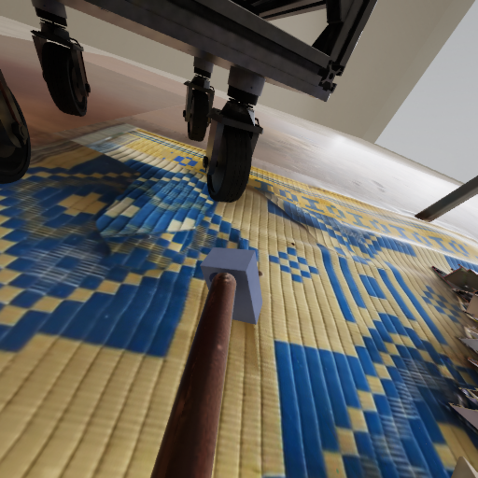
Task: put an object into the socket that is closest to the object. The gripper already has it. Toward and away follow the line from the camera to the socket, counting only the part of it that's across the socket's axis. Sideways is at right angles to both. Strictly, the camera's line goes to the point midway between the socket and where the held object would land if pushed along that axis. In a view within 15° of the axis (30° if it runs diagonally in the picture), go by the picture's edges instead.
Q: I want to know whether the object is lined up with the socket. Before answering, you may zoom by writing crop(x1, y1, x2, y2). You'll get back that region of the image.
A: crop(150, 220, 290, 360)
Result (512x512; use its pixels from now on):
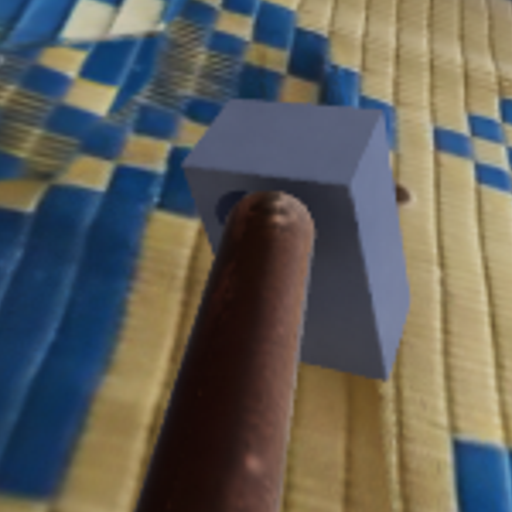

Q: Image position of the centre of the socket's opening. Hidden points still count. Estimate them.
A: [256, 224]

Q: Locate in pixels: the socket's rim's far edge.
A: [244, 247]

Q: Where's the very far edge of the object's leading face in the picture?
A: [257, 252]

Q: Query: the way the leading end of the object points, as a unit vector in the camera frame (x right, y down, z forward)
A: [0.08, -0.45, 0.89]

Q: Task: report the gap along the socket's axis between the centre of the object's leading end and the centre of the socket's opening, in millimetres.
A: 10.2 mm

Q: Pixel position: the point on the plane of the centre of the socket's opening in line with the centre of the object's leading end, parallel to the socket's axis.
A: [287, 194]

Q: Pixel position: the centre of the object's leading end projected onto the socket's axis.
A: [241, 252]

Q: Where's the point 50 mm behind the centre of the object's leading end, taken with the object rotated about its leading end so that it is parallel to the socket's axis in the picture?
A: [167, 415]

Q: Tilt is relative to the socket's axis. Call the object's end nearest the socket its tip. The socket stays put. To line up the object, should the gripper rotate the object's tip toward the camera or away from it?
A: Rotate the tip 13° toward the camera.

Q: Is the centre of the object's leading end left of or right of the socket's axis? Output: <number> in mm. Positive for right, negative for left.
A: 3.2

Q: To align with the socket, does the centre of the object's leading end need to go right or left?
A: Left

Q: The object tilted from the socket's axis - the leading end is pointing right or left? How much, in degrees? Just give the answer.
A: Left, 11 deg

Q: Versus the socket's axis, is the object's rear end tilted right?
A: Yes

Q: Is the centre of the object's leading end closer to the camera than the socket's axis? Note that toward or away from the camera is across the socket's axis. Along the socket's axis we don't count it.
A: Yes

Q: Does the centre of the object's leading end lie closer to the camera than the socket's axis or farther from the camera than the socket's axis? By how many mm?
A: Closer, 17.2 mm

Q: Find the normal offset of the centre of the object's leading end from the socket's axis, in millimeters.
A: 17.5 mm
